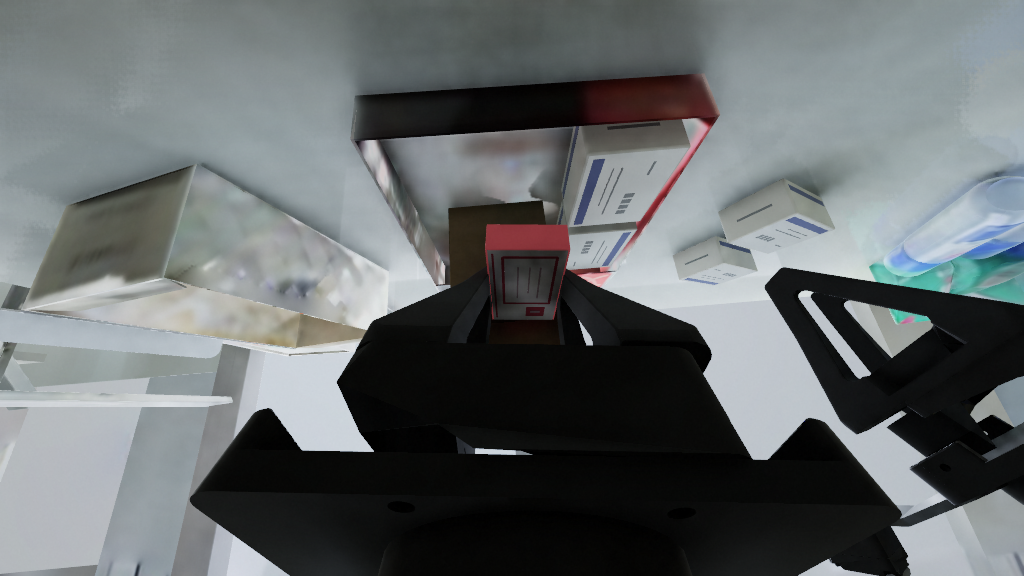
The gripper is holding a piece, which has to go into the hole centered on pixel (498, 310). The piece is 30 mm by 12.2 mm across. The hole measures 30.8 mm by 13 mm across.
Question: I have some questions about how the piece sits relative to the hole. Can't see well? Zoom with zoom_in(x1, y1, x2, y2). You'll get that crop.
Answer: zoom_in(420, 220, 590, 390)
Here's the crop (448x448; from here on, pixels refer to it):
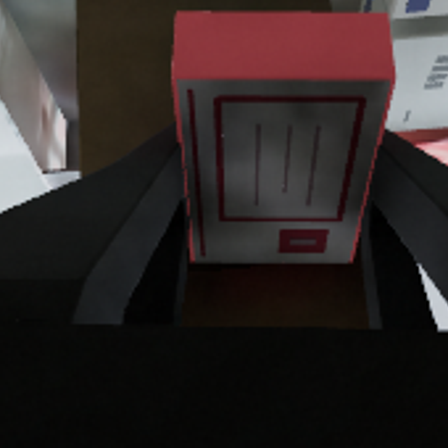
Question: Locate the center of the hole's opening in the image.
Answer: (207, 238)
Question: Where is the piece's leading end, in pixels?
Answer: (271, 234)
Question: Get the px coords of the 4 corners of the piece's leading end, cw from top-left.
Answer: (193, 207), (348, 207), (352, 263), (190, 262)
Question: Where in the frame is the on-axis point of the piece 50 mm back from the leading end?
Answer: (282, 57)
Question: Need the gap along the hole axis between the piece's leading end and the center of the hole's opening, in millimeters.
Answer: 4 mm
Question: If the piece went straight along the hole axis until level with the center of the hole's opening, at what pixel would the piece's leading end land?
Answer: (270, 240)
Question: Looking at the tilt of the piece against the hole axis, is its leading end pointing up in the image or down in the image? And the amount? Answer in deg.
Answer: down, 14.3°
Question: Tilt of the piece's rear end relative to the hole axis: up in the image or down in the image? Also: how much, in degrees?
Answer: up, 14.3°
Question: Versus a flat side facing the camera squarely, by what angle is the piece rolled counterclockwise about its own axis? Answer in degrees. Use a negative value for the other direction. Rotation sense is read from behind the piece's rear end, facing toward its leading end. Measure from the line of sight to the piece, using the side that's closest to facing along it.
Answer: 4.1
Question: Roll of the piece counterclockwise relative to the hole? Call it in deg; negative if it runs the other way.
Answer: -4.9
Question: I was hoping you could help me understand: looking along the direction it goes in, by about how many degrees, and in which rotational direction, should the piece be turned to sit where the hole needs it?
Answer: 4.9° counterclockwise
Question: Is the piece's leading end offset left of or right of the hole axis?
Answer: right
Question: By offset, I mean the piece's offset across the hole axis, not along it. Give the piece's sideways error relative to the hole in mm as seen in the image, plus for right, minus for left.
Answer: +12 mm
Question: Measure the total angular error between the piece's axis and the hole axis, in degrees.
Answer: 14.4°
